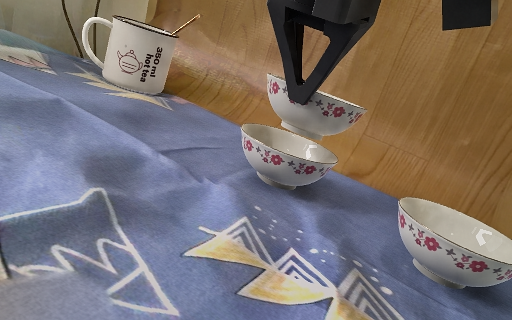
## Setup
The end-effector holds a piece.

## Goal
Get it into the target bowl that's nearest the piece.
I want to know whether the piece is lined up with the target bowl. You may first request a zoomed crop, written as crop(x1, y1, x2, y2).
crop(220, 20, 400, 200)
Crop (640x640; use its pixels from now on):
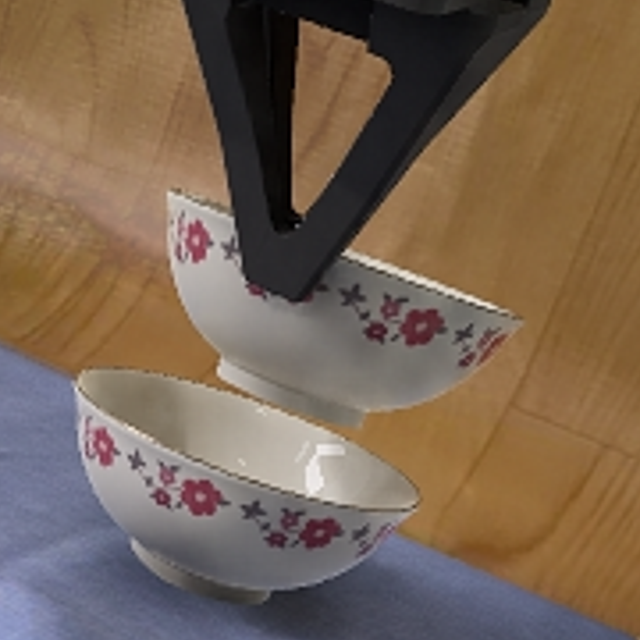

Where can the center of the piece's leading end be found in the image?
(288, 399)

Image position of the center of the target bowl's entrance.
(248, 434)

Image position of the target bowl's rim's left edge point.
(83, 374)

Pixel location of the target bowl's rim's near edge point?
(232, 472)

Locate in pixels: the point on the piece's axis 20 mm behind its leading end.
(318, 322)

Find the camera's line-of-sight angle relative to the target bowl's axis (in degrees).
78

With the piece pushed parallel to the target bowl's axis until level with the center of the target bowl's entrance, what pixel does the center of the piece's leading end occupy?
(271, 444)

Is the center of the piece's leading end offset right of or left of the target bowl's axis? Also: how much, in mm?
6 mm right

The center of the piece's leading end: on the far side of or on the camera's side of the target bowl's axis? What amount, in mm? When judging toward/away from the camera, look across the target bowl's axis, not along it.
Can't tell exactly from this view: somewhere between 12 mm to the camera's side and 7 mm to the far side. I'd look again from closer, or from another side.

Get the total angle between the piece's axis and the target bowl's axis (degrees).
3
